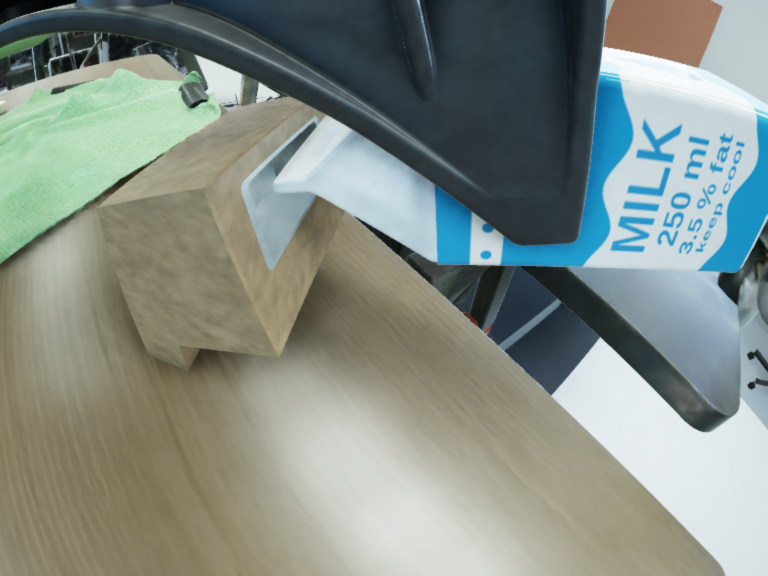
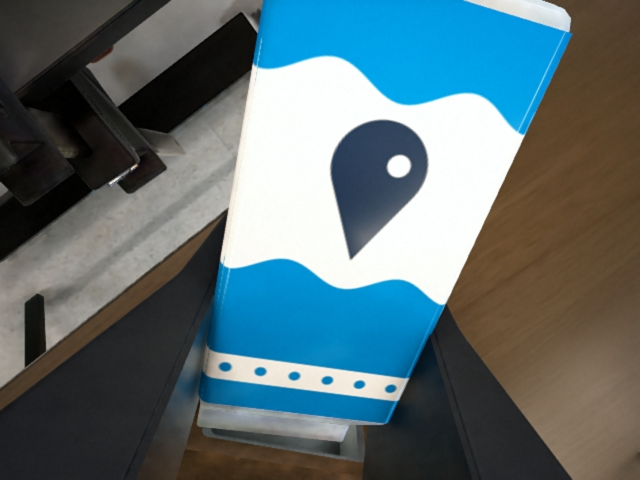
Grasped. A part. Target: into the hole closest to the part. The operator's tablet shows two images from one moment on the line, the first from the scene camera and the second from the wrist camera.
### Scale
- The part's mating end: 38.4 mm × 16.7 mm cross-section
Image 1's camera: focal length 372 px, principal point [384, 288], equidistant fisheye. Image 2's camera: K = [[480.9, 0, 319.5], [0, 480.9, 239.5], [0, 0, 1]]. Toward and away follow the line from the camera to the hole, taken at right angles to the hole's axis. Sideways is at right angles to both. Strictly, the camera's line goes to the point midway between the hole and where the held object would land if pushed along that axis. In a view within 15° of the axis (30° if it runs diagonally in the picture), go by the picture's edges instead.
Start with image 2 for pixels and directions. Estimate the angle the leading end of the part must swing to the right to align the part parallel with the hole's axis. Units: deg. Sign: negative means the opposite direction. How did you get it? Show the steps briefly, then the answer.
Leading end at [271, 432]
50 mm back along its center line: [317, 272]
If it were straight, that would be at [321, 275]
The difference has a component of 4.4 px to the left
At about 4.8 px/mm, that's 4.4 / 4.8 = 0.9 mm
Its rear end leans asin(0.9 / 50) = 1° that way, so its leading end points to the right
Final answer: -1
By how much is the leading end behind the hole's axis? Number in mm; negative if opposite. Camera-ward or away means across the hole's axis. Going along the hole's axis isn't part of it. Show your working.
Image 2: leading end at [271, 432], hole at [288, 418]
Image 1: leading end at [302, 147], hole at [295, 180]
Let g be the gap along the axis, d the offset away from image 2's camera, and s the offset to the right in image 2
s ≈ -3.1 mm
In image 2 it looks -4.4 mm out along the axis: 0.66 g + 0.75 d + 0.01 s = -4.4
In image 1 it looks -7.7 mm across the axis (down is positive): 0.98 d + 0.22 s = -7.7
Solving: g = 1.5 mm, d = -7.2 mm
Final answer: -7.2
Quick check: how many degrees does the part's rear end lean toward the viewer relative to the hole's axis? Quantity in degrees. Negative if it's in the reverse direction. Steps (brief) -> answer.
Leading end at [271, 432]
50 mm back along its center line: [317, 272]
If it were straight, that would be at [321, 275]
The difference has a component of 1.1 px away from the viewer
At about 2.56 px/mm, that's 1.1 / 2.56 = 0.4 mm
Its rear end leans asin(0.4 / 50) = 0° that way
Final answer: 0
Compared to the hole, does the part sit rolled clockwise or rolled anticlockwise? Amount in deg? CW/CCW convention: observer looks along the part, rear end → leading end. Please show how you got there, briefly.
Across its leading end, its midline runs from [197, 424] to [341, 439]
Matched to the hole, that would run from [198, 421] to [341, 442]
So it's rolled about 4° anticlockwise
Final answer: anticlockwise, 4°
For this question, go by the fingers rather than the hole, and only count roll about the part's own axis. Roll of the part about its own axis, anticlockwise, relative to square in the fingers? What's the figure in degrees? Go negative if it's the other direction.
5
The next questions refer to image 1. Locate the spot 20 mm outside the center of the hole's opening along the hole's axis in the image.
[381, 174]
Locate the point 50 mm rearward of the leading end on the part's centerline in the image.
[528, 139]
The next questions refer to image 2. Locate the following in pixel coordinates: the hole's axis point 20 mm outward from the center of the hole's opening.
[305, 366]
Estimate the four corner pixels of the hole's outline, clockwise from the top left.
[221, 382], [354, 405], [359, 458], [210, 435]
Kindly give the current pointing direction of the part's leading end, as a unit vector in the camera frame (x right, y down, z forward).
[-0.24, 0.85, 0.47]
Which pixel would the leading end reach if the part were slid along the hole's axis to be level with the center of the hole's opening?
[270, 436]
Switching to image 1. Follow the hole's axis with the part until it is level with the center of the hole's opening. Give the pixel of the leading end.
[296, 147]
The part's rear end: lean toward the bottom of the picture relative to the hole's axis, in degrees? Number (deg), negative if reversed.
0
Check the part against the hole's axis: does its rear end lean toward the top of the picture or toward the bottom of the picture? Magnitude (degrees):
0°
